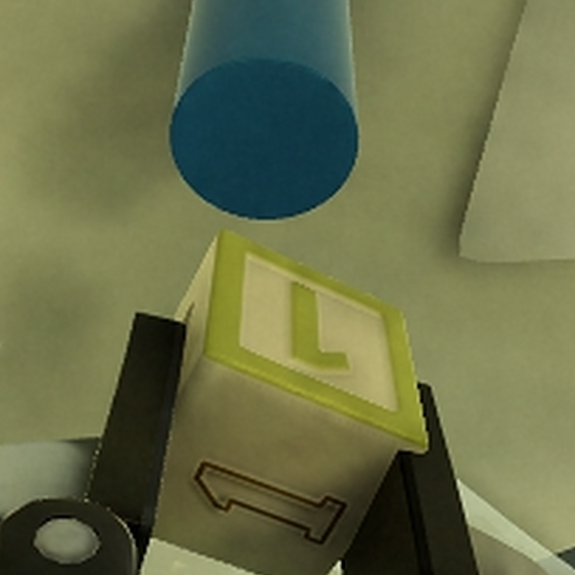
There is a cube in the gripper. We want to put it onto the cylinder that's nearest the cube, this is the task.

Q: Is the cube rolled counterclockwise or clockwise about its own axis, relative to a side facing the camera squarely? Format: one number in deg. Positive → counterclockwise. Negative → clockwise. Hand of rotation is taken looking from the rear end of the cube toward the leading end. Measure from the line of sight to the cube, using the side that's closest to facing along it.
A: -23.7

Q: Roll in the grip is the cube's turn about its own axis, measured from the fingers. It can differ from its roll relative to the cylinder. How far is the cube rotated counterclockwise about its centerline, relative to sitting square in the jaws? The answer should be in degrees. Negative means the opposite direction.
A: -10.1

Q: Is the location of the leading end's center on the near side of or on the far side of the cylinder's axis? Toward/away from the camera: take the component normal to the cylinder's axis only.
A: far side

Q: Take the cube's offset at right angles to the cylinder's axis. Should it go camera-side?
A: Yes.

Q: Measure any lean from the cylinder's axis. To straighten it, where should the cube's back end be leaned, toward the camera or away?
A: It should be leaned away from the camera.

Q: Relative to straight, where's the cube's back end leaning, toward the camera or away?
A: It's leaning toward the camera.

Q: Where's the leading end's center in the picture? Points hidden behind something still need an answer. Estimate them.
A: (268, 346)

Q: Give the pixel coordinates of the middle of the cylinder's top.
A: (264, 146)

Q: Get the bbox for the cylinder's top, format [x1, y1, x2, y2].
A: [170, 59, 359, 221]

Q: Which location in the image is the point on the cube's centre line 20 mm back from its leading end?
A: (264, 435)

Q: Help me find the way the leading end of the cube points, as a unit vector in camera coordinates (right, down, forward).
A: [0.01, -0.59, 0.80]

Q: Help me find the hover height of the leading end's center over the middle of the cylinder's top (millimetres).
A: 24.1

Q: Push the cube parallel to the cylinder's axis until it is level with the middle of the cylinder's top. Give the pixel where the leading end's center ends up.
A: (272, 242)

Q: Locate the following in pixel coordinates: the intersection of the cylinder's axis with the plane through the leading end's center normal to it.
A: (259, 249)
